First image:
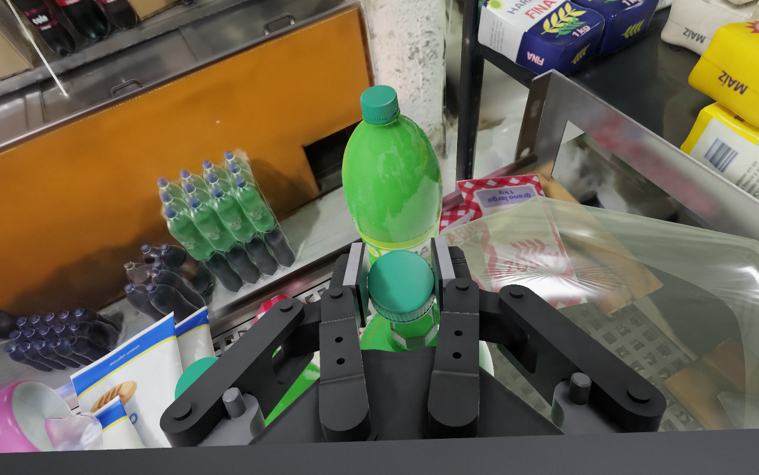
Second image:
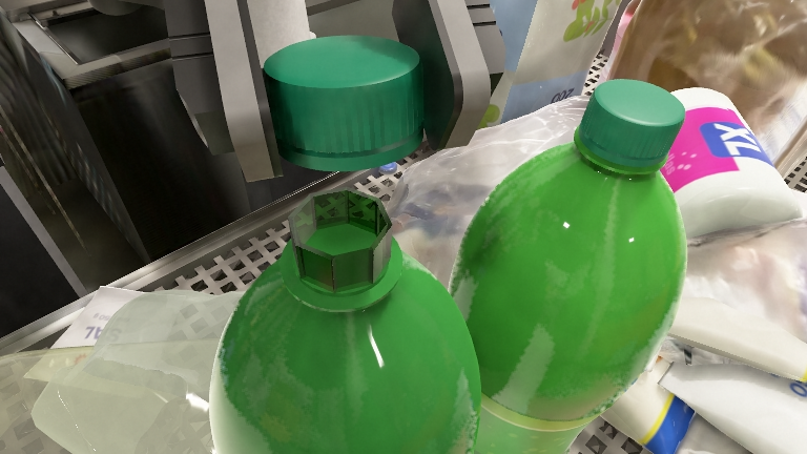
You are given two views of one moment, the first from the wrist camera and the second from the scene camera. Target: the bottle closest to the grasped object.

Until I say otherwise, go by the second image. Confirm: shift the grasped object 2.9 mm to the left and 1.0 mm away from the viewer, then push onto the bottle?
Not yet. Tilt the grasped object's top 3° to the right and 9° toward the viewer, pivoting on its bottom. Then make that move, and push it straight on.
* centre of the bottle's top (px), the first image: (412, 317)
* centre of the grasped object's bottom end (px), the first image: (402, 291)
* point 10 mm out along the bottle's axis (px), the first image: (410, 309)
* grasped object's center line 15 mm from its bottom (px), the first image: (400, 280)
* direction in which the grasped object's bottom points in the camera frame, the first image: [0.11, 0.44, 0.89]
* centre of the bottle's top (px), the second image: (340, 220)
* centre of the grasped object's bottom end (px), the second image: (349, 134)
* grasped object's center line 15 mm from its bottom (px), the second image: (342, 63)
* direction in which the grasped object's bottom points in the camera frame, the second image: [0.02, 0.80, 0.60]
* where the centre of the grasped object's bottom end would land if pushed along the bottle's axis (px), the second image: (352, 223)
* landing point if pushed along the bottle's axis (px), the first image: (407, 315)
